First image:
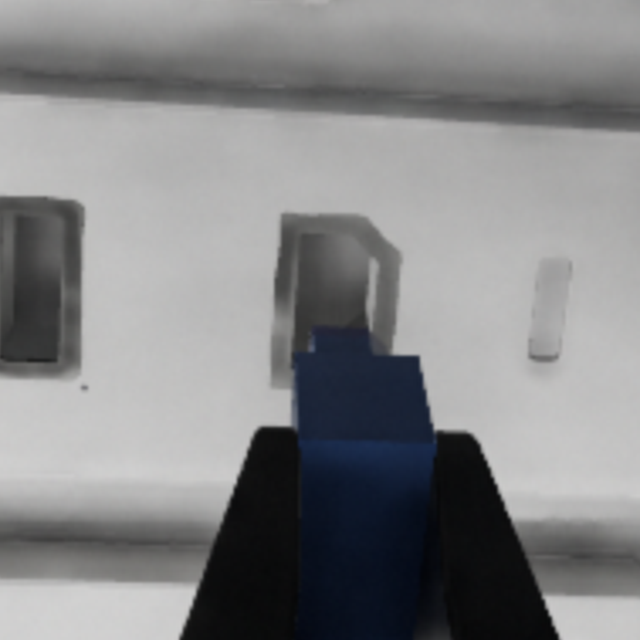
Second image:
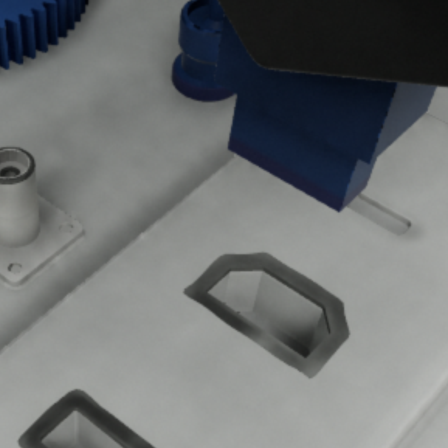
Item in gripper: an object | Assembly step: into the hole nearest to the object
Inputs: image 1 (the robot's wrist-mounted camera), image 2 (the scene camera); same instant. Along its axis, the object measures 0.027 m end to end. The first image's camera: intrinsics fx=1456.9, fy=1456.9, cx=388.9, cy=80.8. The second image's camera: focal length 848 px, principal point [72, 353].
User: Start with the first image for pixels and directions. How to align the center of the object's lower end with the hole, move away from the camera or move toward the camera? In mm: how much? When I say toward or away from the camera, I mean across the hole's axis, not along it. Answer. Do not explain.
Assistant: 1.6 mm away

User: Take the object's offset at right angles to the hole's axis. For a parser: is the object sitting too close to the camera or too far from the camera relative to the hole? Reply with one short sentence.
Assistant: It is too close to the camera.

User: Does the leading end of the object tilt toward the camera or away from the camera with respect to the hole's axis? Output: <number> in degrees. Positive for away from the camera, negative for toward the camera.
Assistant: 0

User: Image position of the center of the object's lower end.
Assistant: [344, 399]

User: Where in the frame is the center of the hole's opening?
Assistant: [335, 304]

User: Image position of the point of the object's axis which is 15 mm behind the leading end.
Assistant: [352, 476]

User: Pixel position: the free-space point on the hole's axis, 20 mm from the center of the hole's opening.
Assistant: [341, 380]

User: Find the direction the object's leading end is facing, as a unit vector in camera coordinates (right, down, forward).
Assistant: [-0.08, -0.28, 0.96]

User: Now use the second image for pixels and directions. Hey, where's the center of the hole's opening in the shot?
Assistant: [273, 304]

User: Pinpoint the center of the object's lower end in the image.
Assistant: [299, 163]

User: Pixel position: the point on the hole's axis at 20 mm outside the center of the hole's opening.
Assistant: [299, 210]

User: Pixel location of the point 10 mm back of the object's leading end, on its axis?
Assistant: [317, 98]

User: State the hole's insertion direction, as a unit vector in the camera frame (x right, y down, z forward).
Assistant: [0.02, 0.57, 0.82]

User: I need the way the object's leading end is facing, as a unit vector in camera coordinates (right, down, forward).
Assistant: [0.02, 0.57, 0.82]

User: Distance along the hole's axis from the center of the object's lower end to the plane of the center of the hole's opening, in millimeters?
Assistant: 27.4 mm

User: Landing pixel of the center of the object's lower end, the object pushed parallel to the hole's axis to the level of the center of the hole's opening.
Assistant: [264, 299]

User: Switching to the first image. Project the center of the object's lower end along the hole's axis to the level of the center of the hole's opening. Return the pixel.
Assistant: [334, 291]
